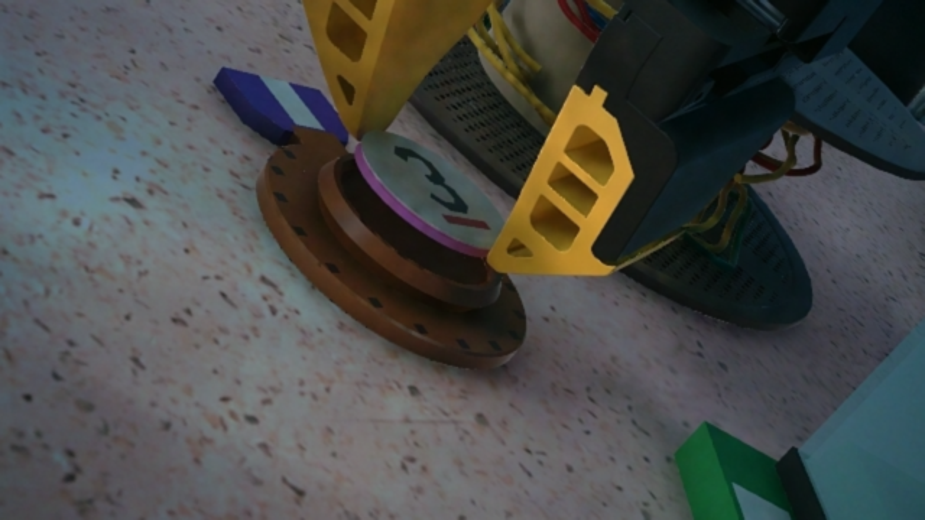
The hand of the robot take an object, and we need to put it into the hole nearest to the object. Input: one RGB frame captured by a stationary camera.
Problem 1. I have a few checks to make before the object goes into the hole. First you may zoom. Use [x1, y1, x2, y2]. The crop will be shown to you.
[260, 80, 560, 380]
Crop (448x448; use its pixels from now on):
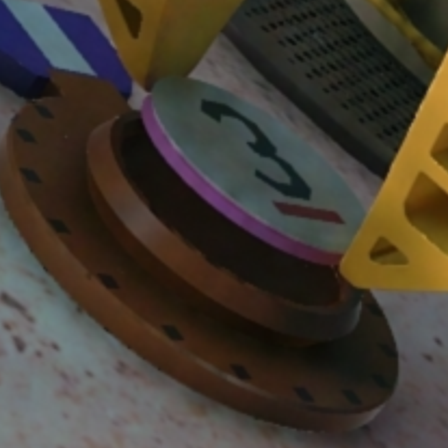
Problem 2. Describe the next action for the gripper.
Shift the object 1.4 mm to the right and 1.8 mm away from the viewer. Then push it straight in.
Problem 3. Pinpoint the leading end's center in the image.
[251, 178]
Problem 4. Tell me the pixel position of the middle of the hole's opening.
[239, 209]
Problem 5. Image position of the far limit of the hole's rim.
[269, 169]
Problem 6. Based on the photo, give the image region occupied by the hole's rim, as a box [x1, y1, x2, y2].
[120, 118, 352, 304]
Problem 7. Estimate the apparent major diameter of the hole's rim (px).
277 px
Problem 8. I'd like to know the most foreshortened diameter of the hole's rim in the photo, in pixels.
104 px
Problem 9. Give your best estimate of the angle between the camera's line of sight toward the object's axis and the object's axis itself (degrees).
69.9 degrees
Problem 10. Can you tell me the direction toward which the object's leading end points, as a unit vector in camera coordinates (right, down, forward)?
[-0.57, 0.73, 0.36]
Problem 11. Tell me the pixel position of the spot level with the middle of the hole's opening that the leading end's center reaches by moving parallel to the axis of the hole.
[229, 207]
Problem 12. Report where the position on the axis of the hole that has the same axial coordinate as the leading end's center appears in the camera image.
[261, 180]
